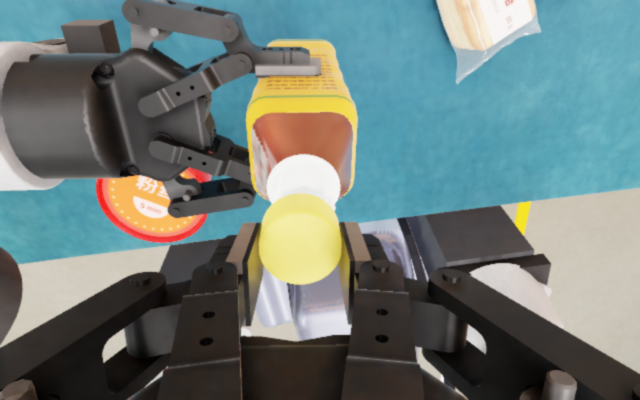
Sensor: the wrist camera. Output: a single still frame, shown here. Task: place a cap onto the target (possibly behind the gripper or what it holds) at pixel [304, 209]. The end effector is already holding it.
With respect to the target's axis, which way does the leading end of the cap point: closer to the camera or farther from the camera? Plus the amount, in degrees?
10° farther
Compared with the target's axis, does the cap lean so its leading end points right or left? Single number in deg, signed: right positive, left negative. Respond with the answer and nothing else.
0
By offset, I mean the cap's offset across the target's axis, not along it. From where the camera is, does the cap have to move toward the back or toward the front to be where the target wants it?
front
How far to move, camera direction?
4.0 mm toward the camera.
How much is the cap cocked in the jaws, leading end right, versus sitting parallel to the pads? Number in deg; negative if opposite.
-1
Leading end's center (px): (300, 229)
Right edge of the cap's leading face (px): (339, 228)
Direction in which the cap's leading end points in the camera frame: [-0.05, -0.37, 0.93]
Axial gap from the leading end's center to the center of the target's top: 8.1 mm
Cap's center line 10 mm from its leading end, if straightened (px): (300, 244)
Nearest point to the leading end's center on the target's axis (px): (304, 220)
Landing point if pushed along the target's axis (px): (300, 217)
